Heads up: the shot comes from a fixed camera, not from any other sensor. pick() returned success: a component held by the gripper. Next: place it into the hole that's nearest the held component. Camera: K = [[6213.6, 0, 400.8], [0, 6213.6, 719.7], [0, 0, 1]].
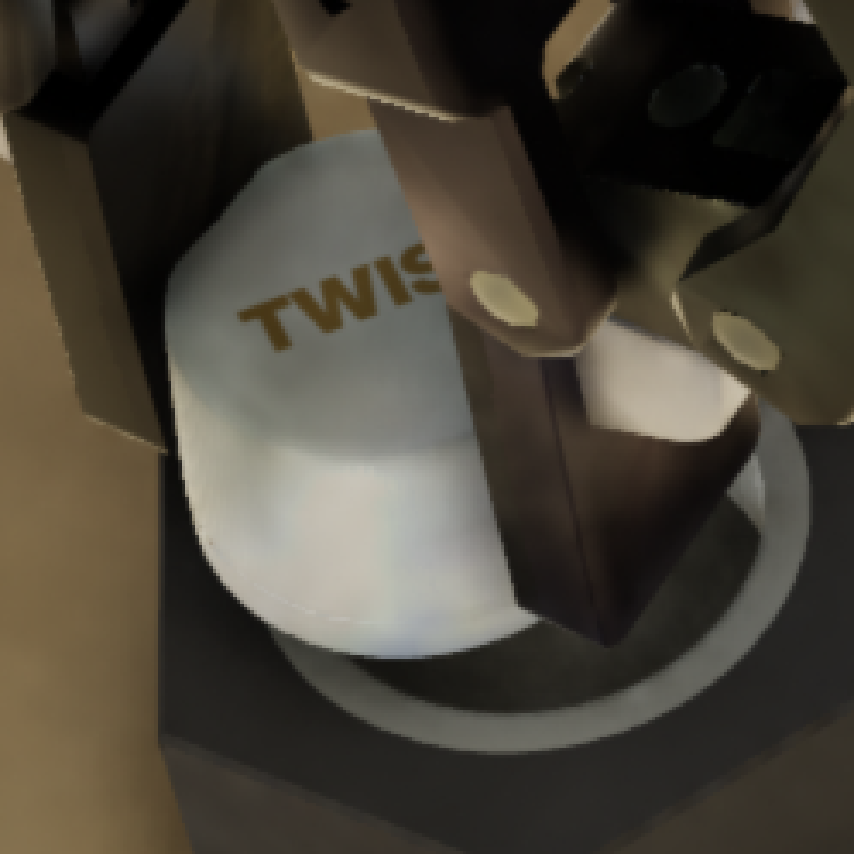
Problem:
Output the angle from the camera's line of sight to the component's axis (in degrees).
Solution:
37

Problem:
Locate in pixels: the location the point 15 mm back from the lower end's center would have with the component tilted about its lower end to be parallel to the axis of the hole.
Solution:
(388, 351)

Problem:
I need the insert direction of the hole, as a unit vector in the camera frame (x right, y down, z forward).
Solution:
[0.14, 0.54, 0.83]

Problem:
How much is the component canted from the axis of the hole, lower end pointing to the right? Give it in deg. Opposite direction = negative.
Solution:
-2

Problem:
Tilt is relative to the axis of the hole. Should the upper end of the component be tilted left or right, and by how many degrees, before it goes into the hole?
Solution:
Left, 2 degrees

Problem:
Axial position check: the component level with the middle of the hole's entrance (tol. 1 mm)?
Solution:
No

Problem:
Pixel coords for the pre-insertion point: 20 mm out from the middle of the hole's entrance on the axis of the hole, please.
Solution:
(492, 353)

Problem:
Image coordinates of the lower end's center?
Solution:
(417, 476)

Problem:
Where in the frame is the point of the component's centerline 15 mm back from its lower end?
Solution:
(393, 346)

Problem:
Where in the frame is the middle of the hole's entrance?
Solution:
(528, 520)

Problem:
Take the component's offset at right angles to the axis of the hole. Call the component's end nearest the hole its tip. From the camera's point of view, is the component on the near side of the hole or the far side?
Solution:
The far side.

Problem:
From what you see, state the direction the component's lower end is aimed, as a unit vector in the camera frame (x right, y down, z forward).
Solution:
[0.11, 0.56, 0.82]

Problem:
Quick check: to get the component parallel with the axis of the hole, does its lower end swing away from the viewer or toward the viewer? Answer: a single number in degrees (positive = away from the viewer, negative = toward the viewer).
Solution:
1

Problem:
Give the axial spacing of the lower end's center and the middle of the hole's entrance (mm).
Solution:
3.6

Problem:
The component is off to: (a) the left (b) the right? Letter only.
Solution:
a

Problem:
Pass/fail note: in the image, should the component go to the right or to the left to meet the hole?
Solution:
To the right

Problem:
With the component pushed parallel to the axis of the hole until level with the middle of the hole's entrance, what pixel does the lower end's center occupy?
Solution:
(424, 505)
